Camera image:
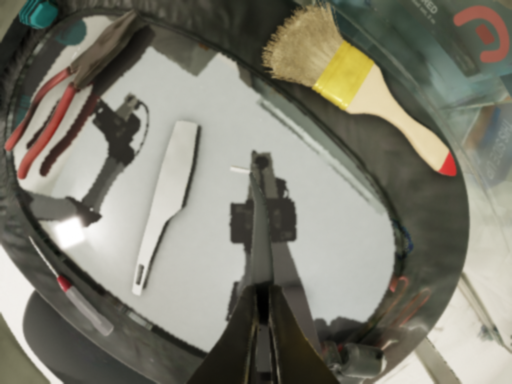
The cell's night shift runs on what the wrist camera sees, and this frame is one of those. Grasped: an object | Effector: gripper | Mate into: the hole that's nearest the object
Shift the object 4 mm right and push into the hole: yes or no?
Yes. It's already straight, so go ahead.
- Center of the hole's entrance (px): [271, 376]
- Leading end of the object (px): [264, 370]
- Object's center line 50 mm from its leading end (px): [262, 295]
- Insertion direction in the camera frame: [0.01, 0.99, 0.17]
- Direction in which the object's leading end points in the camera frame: [0.03, 0.99, 0.16]
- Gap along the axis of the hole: 6 mm
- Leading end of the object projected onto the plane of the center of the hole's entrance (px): [264, 377]
